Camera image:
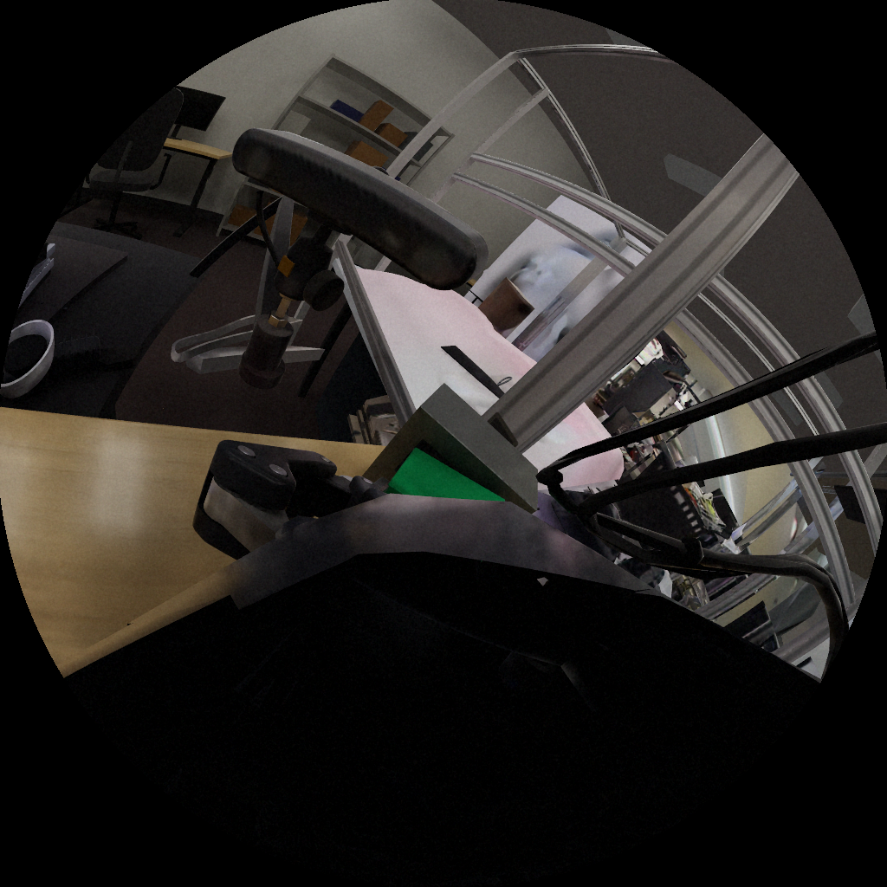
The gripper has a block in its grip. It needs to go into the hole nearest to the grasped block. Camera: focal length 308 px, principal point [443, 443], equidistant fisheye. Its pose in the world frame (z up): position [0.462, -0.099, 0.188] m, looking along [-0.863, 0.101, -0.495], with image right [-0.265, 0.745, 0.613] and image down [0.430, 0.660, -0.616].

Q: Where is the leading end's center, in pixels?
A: [449, 490]

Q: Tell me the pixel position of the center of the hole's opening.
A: [446, 488]

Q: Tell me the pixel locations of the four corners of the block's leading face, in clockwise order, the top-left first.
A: [415, 446], [505, 499], [480, 527], [398, 480]

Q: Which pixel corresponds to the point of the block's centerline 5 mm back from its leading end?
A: [447, 494]

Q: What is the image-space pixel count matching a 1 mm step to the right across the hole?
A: 1.6

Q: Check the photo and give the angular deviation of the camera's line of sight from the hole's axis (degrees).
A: 38°

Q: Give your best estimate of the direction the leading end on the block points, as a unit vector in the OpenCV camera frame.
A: [0.29, -0.49, 0.82]

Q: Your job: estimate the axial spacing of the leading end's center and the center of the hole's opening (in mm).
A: 2.5 mm

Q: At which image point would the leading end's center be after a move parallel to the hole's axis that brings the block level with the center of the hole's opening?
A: [450, 487]

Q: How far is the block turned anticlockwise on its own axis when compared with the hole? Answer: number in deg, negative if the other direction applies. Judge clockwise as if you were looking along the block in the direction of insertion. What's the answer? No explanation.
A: 12

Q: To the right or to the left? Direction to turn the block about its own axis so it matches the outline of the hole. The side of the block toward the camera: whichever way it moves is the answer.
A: Right

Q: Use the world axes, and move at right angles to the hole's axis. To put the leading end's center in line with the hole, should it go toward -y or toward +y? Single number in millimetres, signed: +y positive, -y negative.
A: -1.4

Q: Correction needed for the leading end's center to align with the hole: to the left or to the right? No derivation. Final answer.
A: Left

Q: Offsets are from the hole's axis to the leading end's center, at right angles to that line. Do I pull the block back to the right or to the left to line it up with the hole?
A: left

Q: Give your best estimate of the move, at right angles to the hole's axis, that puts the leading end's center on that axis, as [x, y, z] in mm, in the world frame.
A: [0.0, -1.4, -2.8]

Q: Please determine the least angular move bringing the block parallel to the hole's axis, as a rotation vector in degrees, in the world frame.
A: [0, -4, -1]

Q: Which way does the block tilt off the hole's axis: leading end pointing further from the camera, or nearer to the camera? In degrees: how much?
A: Nearer, 4°

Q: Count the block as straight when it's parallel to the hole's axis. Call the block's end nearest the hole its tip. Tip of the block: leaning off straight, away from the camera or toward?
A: Toward

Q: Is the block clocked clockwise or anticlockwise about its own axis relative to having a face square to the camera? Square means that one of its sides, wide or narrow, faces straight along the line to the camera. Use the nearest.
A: Clockwise

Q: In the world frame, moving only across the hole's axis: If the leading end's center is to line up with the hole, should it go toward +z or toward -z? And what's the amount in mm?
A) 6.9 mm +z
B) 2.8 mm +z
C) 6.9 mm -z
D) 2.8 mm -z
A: D

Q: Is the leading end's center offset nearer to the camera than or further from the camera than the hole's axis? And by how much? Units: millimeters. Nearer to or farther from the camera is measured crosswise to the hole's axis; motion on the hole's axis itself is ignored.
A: Nearer, 2.2 mm
